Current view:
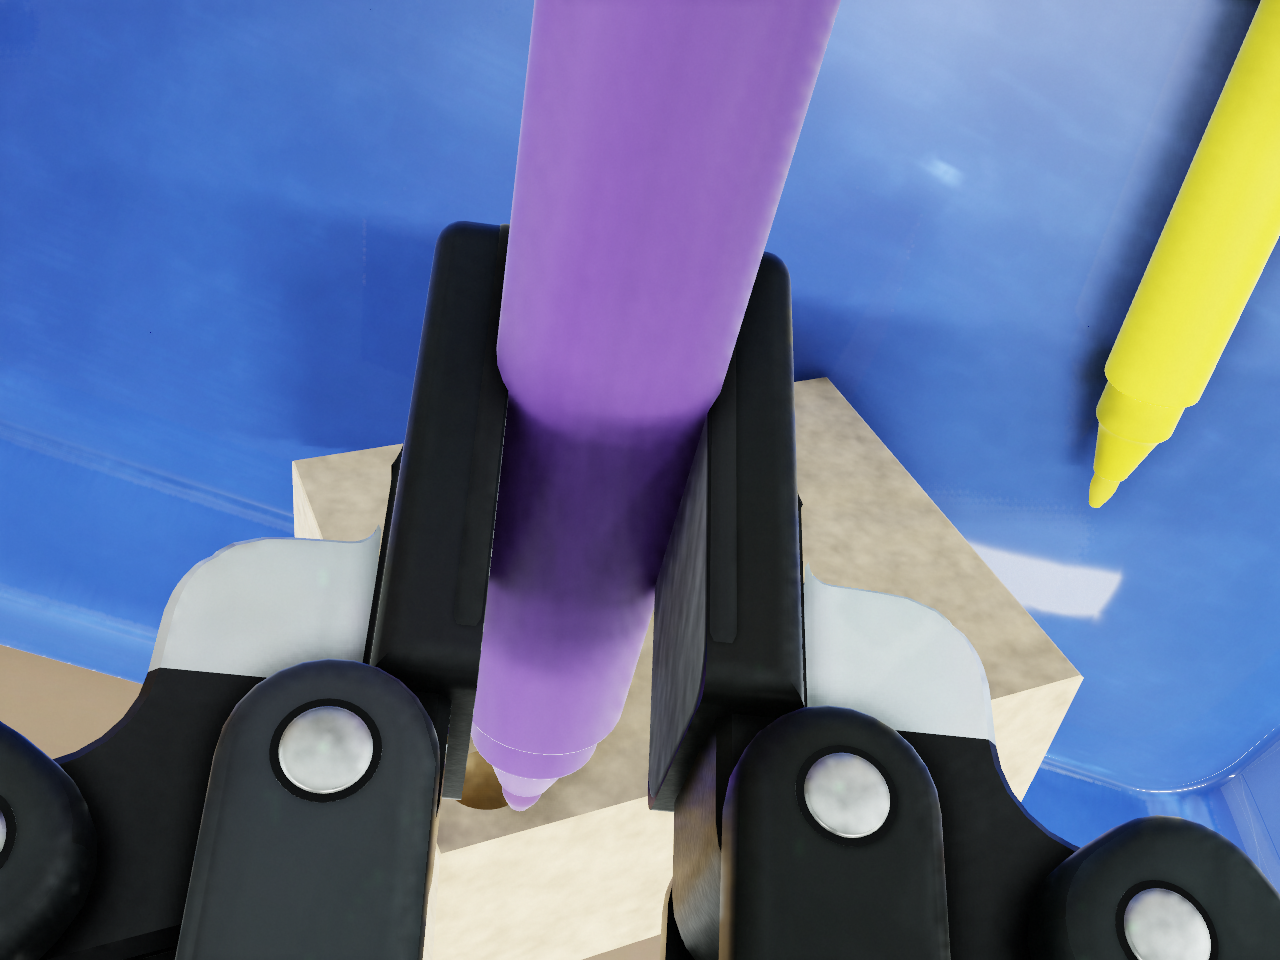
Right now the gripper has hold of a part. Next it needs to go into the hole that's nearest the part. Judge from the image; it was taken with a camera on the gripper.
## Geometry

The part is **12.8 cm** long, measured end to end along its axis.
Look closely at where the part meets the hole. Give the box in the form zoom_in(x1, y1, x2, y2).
zoom_in(300, 560, 700, 960)
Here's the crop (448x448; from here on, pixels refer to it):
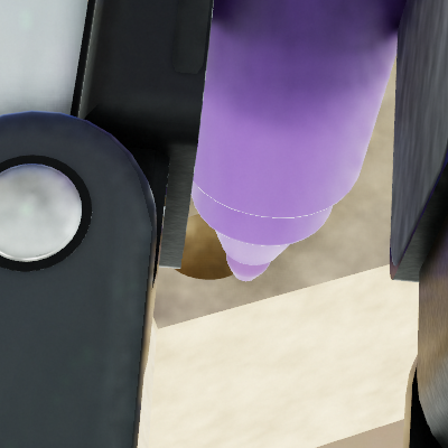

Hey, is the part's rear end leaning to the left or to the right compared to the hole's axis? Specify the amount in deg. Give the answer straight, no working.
2° right

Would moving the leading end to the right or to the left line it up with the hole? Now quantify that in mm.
4 mm left

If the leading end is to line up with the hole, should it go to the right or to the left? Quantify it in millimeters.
4 mm left

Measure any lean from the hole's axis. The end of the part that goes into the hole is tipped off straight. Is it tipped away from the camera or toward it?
away

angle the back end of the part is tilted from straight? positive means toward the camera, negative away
+12°

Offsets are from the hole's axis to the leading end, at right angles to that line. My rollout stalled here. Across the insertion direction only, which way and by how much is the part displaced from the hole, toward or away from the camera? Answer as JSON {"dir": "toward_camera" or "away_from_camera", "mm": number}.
{"dir": "toward_camera", "mm": 6}

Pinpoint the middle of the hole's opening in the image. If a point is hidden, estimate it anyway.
[206, 246]

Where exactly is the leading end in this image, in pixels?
[244, 274]

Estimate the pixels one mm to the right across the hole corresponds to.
9.7

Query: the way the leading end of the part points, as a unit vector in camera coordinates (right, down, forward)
[-0.16, 0.61, 0.78]

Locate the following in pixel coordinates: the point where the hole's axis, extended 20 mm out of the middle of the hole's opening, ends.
[219, 116]

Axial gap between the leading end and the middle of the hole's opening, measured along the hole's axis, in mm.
5 mm

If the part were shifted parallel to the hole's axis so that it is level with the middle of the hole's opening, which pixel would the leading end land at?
[241, 302]

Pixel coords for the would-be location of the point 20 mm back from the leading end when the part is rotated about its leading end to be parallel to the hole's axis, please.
[261, 139]
